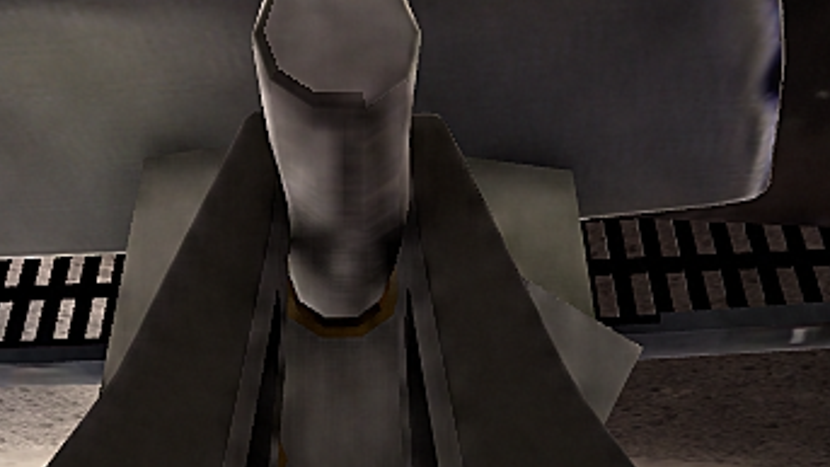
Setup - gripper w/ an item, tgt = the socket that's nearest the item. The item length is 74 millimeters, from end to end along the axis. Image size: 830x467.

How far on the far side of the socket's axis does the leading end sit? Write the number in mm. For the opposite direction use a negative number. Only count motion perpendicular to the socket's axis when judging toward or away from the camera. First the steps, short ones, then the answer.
Leading end at (338, 273), socket at (338, 282)
Gap along the axis ≈ 4.7 mm
Pushed straight in, it lands at (337, 286)
Its miss has a component of 4.2 px toward the camera
Scale that way ≈ 7.67 px/mm
Offset = 4.2 / 7.67 = 0.5 mm
Final answer: -0.5
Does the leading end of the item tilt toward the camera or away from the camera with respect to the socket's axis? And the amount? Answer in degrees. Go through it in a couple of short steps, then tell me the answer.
Leading end at (338, 273)
50 mm back along its center line: (346, 165)
If it were straight, that would be at (351, 45)
The difference has a component of 113.9 px toward the camera
At about 11.89 px/mm, that's 113.9 / 11.89 = 9.6 mm
Its back end leans asin(9.6 / 50) = 11° that way, so its leading end points away from the camera
Final answer: away, 11 deg
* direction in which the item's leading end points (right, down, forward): [-0.01, 0.28, 0.96]
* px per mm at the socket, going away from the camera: 7.7
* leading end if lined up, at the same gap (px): (339, 269)
